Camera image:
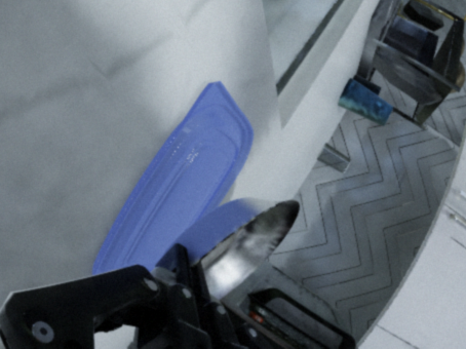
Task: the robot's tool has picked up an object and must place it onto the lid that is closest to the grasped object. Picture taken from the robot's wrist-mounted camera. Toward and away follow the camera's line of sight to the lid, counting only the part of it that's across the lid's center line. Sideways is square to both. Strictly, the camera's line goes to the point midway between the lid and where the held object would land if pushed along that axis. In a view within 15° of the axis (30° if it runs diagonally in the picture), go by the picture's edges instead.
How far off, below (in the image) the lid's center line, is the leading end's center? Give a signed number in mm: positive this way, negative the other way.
5.6

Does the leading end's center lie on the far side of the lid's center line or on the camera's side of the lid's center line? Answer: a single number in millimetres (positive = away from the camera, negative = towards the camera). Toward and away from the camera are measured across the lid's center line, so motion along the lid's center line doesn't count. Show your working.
Leading end at [207, 243], lid at [182, 213]
Gap along the axis ≈ 23.4 mm
Pushed straight on, it lands at [185, 225]
Its miss has a component of 9.7 px away from the camera
Scale that way ≈ 0.49 px/mm
Offset = 9.7 / 0.49 = 19.8 mm
=> 19.8

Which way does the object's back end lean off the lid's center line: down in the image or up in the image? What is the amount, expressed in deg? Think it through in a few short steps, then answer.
Leading end at [207, 243]
20 mm back along its center line: [224, 263]
If it were straight, that would be at [228, 260]
The difference has a component of 4.8 px down in the image
At about 1.37 px/mm, that's 4.8 / 1.37 = 3.5 mm
Its back end leans asin(3.5 / 20) = 10° that way, so its leading end points up in the image
=> Down, 10°

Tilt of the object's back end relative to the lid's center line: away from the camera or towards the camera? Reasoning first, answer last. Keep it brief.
If it were straight, the object would be seen about 76° from end-on
It's seen about 70° from end-on
Its back end leans 76 - 70 = 6° towards the camera, so its leading end points away from the camera
=> Towards

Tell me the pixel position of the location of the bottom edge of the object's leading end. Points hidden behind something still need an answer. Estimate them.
[161, 282]

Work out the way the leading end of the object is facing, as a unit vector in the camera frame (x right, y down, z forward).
[-0.62, -0.57, 0.54]
